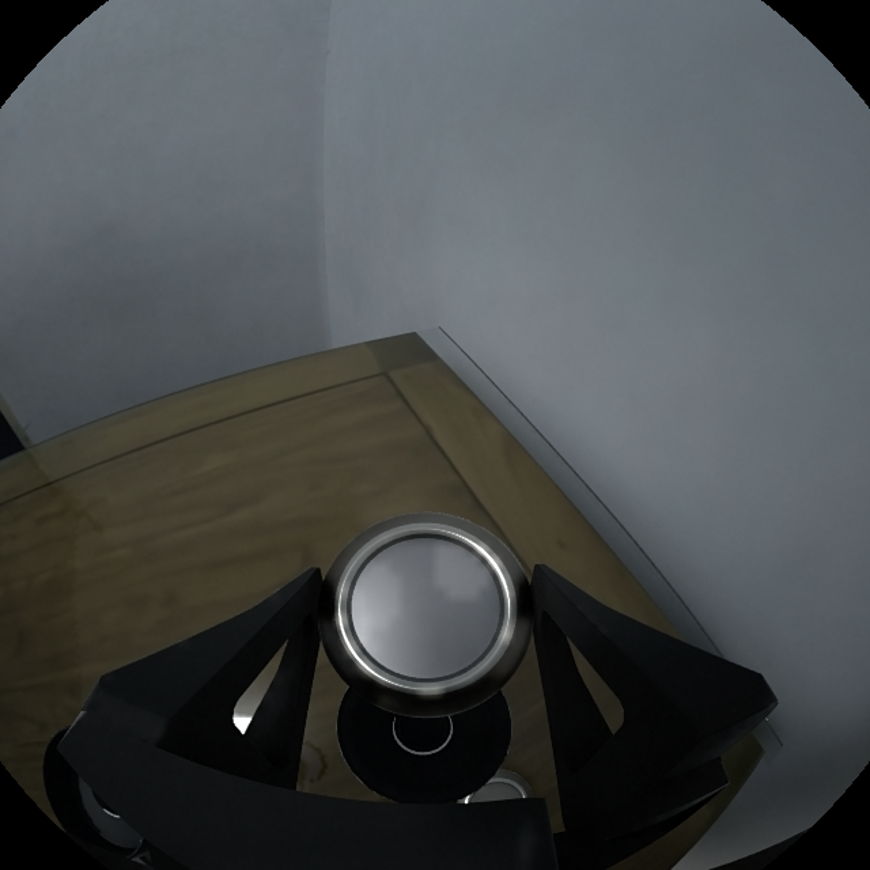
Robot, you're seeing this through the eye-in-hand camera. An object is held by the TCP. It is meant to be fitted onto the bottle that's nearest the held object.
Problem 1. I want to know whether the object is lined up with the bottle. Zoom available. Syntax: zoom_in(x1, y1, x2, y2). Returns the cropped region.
zoom_in(140, 330, 680, 870)
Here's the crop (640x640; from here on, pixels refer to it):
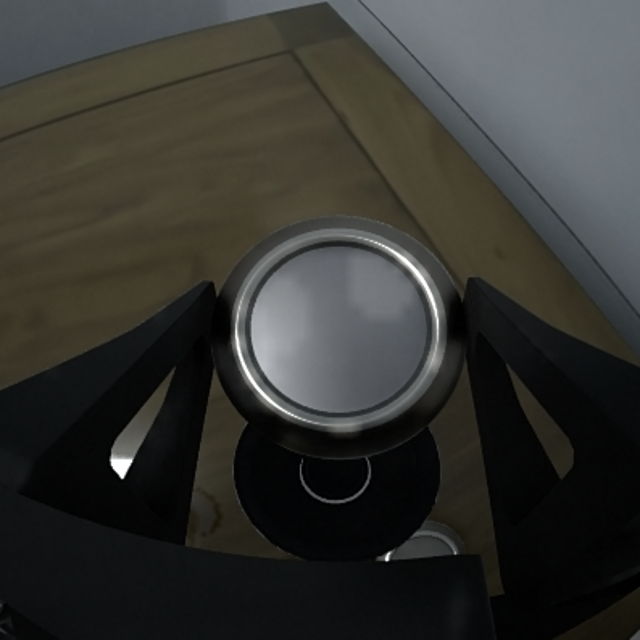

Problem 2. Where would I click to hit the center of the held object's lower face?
(338, 335)

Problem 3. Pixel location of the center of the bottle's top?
(338, 470)

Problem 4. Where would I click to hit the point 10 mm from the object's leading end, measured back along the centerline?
(338, 327)

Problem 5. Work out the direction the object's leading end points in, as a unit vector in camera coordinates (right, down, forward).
[-0.02, 0.62, 0.78]

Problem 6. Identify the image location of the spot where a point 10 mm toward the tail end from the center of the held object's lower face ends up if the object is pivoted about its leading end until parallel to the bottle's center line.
(341, 323)

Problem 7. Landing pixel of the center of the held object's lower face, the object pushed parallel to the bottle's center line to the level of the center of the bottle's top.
(333, 360)

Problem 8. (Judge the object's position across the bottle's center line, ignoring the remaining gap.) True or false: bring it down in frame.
True

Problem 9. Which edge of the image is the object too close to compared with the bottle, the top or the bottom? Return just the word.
top

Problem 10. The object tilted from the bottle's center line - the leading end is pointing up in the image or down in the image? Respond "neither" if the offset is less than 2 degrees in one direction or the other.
Up

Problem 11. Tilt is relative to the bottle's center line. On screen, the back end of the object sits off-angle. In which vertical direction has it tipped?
Down

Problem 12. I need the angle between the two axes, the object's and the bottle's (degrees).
7 degrees
